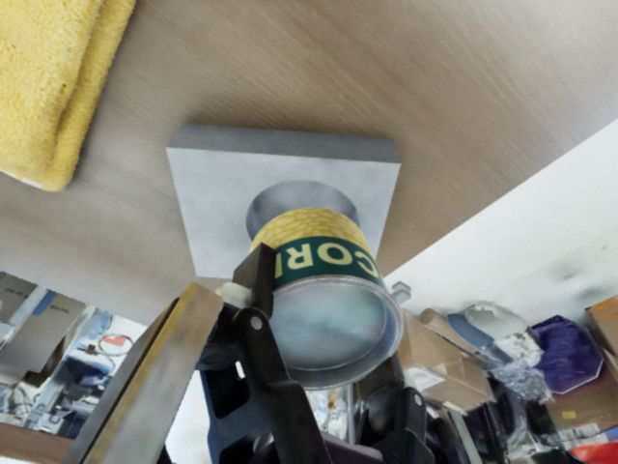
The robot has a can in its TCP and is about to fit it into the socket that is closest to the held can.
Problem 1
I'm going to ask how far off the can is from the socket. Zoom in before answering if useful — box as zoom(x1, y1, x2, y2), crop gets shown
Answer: zoom(130, 110, 470, 450)
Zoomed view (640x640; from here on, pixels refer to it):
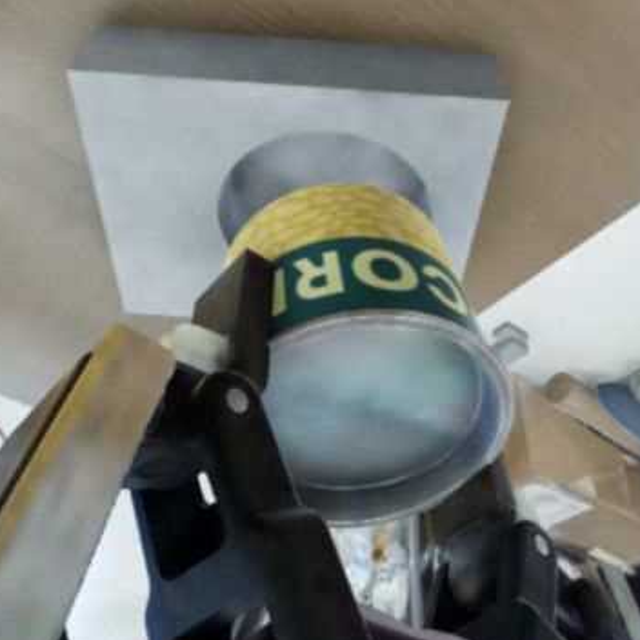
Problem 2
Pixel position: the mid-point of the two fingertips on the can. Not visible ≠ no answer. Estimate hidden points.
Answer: (348, 328)
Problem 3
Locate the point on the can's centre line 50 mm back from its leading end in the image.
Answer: (360, 413)
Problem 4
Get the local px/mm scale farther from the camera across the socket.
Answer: 2.4
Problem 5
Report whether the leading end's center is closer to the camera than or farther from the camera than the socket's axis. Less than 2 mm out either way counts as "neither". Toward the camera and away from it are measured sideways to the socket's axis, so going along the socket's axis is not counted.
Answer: neither
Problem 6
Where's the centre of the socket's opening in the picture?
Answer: (324, 221)
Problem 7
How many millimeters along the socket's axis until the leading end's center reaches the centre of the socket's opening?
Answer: 25.3 mm
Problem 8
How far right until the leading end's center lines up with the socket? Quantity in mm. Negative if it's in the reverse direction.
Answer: -4.6
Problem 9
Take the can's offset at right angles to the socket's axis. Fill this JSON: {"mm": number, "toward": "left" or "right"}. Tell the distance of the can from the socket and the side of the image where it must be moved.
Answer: {"mm": 4.6, "toward": "left"}
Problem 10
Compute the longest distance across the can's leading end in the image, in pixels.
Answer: 224 px
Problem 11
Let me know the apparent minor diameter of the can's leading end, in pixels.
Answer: 179 px
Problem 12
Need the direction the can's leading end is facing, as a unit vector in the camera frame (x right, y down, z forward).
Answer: [-0.11, -0.52, 0.85]
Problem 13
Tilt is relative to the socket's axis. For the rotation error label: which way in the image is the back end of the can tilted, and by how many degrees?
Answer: Right, 8°
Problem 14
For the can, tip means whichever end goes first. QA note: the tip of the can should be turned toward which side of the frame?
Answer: Right
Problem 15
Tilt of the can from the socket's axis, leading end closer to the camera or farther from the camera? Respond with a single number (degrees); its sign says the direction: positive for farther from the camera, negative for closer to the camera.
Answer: +10
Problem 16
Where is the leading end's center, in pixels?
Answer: (336, 280)
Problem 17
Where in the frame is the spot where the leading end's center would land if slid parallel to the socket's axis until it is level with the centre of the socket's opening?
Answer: (339, 222)
